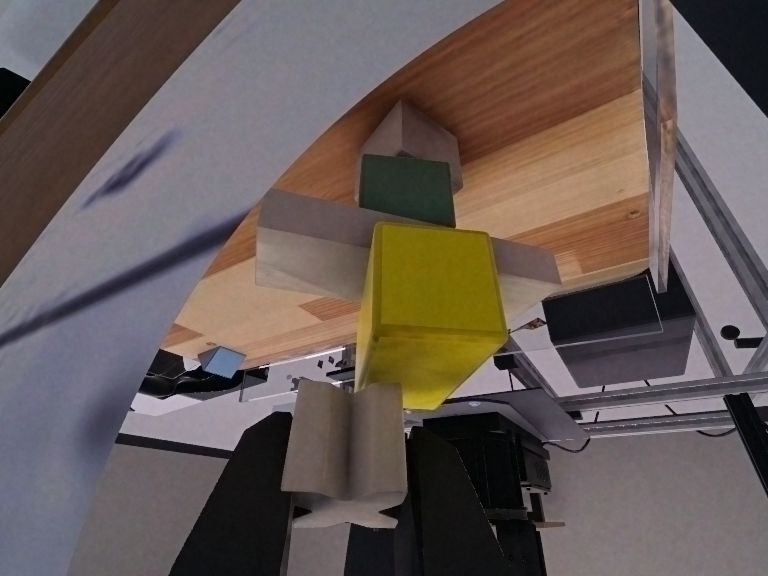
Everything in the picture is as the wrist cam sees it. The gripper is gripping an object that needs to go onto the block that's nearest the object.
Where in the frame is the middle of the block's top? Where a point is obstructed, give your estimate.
(413, 382)
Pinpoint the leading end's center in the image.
(351, 406)
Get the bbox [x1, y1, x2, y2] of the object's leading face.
[299, 379, 403, 429]
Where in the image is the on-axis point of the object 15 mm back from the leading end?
(348, 466)
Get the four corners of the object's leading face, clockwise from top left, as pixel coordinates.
(299, 379), (403, 381), (395, 429), (307, 428)
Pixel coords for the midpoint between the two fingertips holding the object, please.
(350, 445)
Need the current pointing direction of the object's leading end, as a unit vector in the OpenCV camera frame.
[-0.01, -0.69, 0.73]
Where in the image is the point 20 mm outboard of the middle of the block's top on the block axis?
(416, 464)
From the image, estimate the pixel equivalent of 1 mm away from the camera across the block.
1.2
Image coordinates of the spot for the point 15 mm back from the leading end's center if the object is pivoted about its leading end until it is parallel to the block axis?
(348, 470)
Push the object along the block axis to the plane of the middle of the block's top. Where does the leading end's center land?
(352, 382)
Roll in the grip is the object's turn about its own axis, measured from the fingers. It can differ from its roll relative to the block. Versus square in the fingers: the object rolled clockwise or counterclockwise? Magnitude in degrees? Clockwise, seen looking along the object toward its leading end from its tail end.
Counterclockwise, 5°
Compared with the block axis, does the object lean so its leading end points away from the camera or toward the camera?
Away
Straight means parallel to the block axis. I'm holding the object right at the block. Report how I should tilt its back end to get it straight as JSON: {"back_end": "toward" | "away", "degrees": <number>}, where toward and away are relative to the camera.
{"back_end": "away", "degrees": 15}
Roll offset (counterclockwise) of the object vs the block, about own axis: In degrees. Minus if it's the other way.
4
